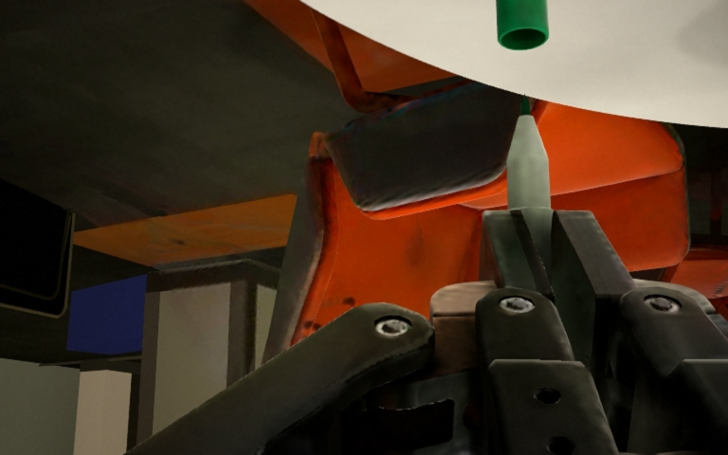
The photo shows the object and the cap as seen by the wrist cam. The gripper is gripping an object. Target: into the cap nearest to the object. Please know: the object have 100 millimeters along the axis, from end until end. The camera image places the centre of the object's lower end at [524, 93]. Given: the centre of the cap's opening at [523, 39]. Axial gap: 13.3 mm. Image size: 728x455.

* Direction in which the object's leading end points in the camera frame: [0.00, -0.98, 0.18]
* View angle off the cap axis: 63°
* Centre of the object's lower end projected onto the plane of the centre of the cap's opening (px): [521, 35]
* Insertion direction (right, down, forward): [0.01, -0.96, 0.27]
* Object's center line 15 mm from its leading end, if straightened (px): [528, 162]
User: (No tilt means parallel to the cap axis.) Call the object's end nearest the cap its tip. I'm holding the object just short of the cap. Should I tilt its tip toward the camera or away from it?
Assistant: Away from the camera.
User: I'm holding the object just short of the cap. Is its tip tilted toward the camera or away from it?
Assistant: Toward the camera.
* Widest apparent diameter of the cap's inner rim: 45 px
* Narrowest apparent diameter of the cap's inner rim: 21 px
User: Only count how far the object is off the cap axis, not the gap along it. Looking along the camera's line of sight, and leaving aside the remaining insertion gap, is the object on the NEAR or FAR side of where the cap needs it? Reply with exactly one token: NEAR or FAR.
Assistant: NEAR
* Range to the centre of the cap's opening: 19.3 cm
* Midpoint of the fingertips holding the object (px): [532, 256]
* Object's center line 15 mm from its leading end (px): [527, 164]
